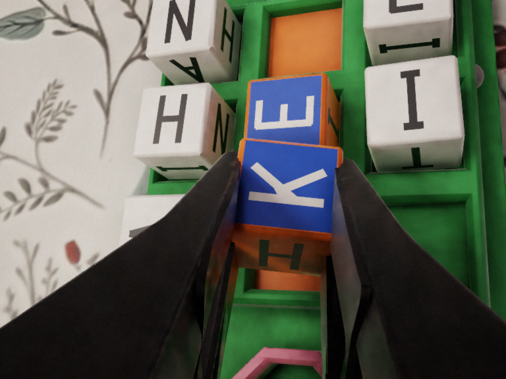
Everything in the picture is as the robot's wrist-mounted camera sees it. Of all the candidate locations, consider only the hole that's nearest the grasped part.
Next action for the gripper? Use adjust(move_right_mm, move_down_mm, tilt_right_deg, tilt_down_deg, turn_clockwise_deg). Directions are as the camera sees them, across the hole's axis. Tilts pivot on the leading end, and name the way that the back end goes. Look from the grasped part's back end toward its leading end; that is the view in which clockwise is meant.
adjust(-2.0, 0.0, -19, 11, -1)

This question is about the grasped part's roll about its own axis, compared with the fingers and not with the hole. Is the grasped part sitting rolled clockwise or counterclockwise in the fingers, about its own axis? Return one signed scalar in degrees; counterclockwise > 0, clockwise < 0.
-1
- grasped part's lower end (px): [282, 229]
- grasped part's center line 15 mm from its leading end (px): [286, 197]
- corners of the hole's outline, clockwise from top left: [250, 200], [340, 198], [339, 294], [244, 291]
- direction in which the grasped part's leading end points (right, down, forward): [0.00, 0.48, 0.88]
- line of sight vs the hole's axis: 18°
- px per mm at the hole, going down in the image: 4.0

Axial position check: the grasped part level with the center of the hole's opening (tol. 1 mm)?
no
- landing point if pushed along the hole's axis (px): [300, 244]
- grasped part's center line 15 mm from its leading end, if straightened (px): [260, 212]
